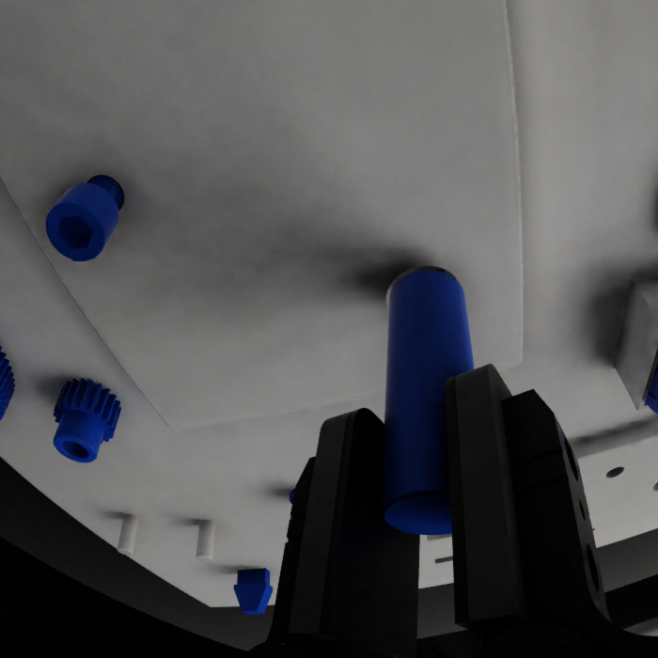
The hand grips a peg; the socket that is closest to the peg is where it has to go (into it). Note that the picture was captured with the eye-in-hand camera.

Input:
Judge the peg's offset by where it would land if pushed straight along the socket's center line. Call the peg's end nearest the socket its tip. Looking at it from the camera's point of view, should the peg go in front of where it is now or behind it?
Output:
behind

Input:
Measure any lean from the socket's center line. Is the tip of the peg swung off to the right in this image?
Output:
Yes.
